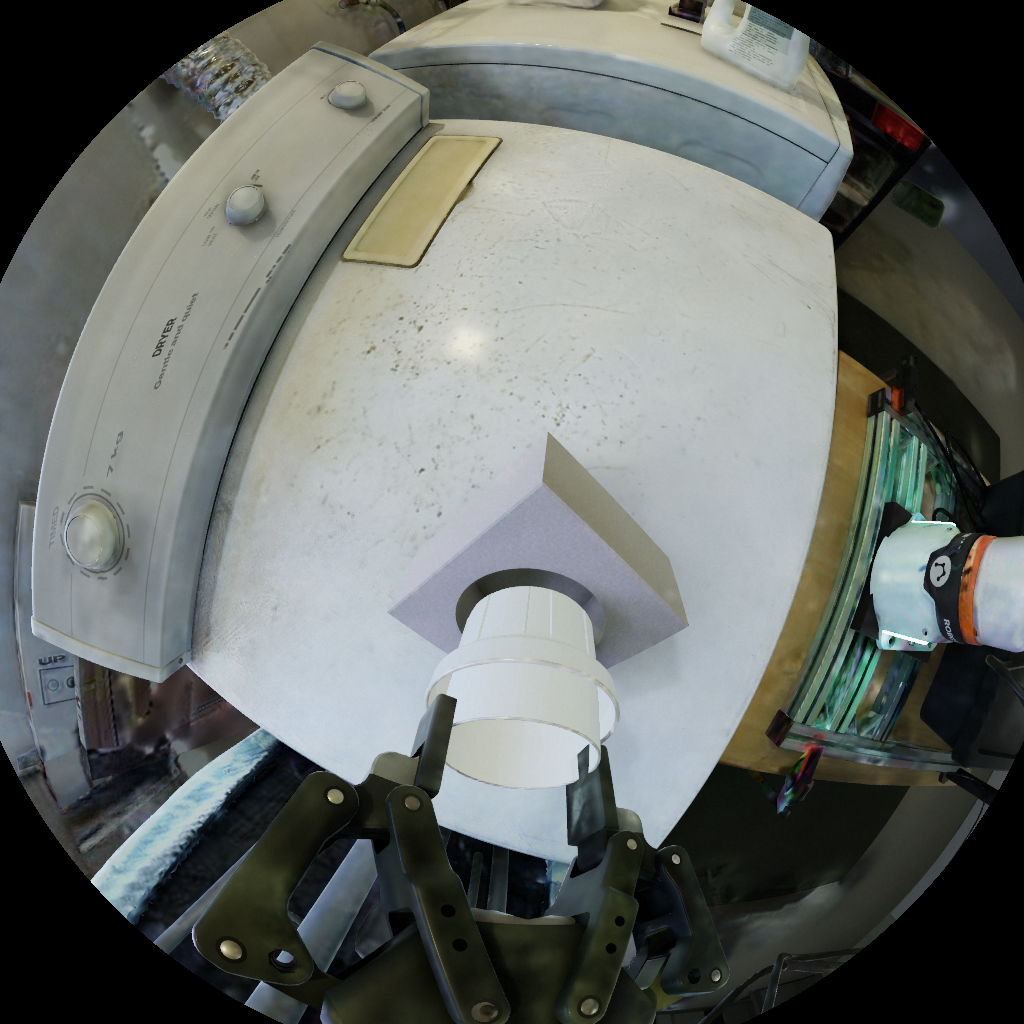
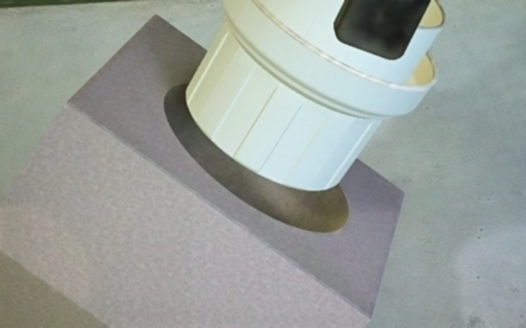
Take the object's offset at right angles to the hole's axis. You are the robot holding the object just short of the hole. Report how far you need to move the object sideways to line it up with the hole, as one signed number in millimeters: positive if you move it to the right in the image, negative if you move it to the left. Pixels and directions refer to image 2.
+2.8 mm
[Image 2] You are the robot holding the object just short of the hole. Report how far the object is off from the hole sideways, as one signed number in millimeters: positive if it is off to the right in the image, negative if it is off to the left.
-2.8 mm
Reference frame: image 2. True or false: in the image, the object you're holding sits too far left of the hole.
True
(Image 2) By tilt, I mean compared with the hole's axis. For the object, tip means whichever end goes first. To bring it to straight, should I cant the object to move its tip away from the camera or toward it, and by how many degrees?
Tip toward the camera, 2°
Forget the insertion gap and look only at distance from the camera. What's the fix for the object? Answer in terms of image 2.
Move it away from the camera.
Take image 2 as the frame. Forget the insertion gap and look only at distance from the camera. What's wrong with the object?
Too close to the camera.
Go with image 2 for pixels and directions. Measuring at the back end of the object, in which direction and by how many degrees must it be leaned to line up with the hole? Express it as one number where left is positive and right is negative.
-4°
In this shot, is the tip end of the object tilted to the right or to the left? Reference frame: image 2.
It's tilted to the right.
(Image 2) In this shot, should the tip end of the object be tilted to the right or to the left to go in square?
It should be tilted to the left.
